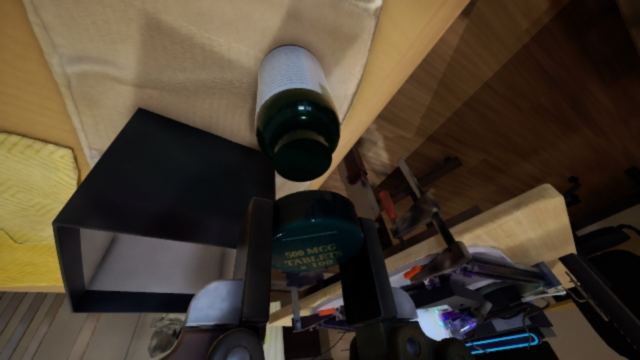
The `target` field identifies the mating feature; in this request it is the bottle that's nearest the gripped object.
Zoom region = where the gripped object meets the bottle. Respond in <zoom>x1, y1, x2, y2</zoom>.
<zoom>230, 90, 410, 270</zoom>
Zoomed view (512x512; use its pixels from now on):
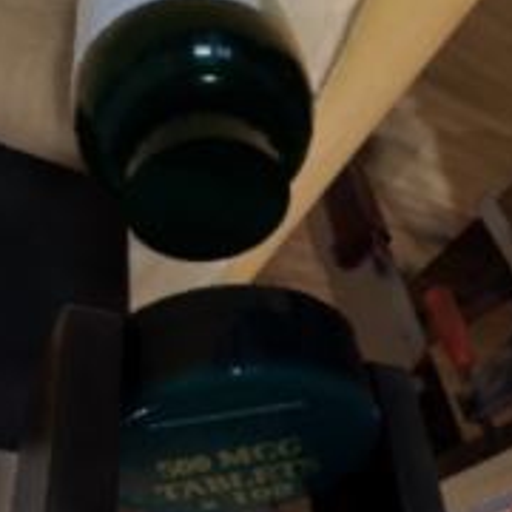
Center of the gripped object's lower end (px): [223, 371]
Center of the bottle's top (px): [208, 205]
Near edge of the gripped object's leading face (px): [211, 282]
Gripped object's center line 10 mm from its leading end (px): [232, 433]
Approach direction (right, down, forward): [-0.14, -0.73, 0.67]
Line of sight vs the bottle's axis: 43°
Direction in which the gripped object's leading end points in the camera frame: [-0.14, -0.72, 0.68]

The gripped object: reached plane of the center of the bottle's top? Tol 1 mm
No
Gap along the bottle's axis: 3.5 cm
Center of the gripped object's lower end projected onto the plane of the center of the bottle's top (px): [202, 208]

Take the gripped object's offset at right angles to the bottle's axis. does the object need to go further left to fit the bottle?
no
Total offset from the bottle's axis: 0.1 cm
